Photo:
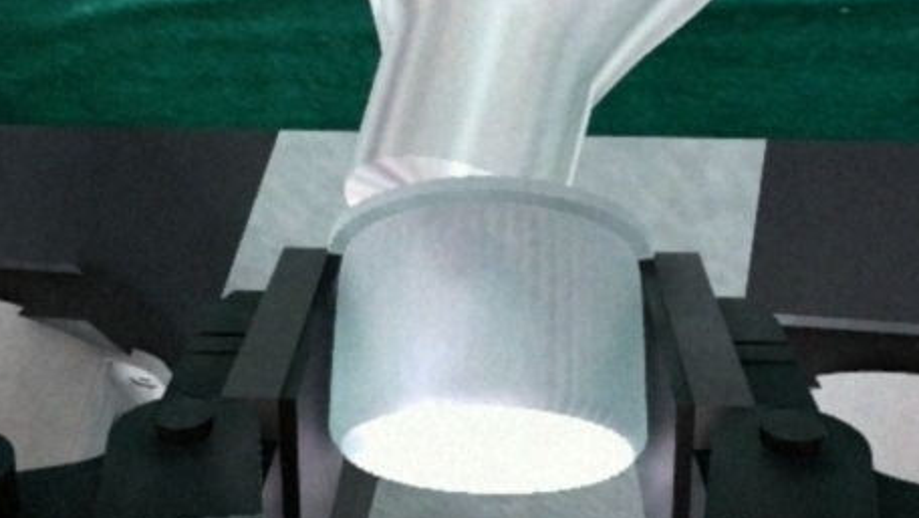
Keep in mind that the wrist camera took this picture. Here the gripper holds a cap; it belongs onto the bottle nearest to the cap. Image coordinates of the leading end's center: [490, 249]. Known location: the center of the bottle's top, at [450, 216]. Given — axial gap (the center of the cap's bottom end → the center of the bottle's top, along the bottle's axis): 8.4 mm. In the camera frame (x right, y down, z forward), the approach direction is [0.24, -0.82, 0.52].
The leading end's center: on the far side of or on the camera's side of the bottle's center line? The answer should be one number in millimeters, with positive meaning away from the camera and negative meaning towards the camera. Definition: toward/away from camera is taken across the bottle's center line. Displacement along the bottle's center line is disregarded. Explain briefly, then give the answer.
Leading end at [490, 249], bottle at [450, 216]
Gap along the axis ≈ 8.4 mm
Pushed straight on, it lands at [506, 182]
Its miss has a component of 47.7 px towards the camera
Scale that way ≈ 3.97 px/mm
Offset = 47.7 / 3.97 = 12.0 mm
Final answer: -12.0

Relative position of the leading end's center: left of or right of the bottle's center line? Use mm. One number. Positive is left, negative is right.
-5.2

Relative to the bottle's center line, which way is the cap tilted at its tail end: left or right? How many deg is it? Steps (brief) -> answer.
Leading end at [490, 249]
20 mm back along its center line: [486, 433]
If it were straight, that would be at [446, 427]
The difference has a component of 40.6 px right
At about 10.05 px/mm, that's 40.6 / 10.05 = 4.0 mm
Its tail end leans asin(4.0 / 20) = 12° that way, so its leading end points left
Final answer: Right, 12°
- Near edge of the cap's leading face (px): [511, 176]
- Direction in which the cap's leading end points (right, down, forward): [0.04, -0.85, 0.53]
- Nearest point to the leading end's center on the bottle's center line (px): [433, 280]
